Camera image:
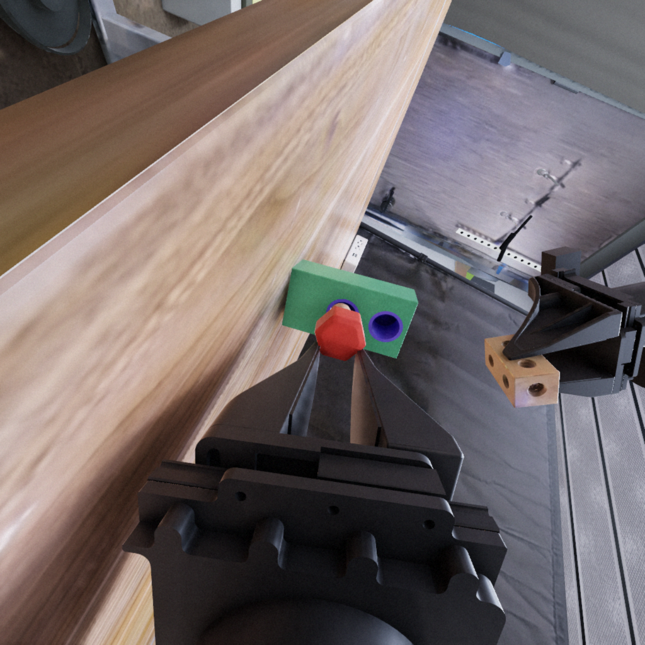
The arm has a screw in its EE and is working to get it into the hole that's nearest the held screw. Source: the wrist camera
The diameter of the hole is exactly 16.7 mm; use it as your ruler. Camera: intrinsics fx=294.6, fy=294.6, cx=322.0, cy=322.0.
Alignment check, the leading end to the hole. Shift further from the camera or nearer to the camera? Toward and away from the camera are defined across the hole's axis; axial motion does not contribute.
Further

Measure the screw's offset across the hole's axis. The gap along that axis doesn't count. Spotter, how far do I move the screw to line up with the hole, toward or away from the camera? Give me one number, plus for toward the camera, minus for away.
-4.3 mm

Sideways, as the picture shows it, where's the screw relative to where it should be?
Too far left

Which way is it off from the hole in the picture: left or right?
Left

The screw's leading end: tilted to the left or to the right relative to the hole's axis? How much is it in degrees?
8 degrees left

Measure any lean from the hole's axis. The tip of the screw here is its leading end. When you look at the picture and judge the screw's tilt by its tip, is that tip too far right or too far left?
The tip is too far left.

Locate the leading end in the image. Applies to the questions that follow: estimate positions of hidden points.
(340,312)

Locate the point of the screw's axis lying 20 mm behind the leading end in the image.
(340,326)

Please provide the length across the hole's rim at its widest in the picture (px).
27

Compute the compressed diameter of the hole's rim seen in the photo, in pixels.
25

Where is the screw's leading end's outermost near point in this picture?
(343,302)

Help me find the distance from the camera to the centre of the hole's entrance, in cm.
18.3 cm

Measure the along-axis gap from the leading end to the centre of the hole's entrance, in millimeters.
7.2

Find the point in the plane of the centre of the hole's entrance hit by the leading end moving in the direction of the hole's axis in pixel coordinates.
(342,307)
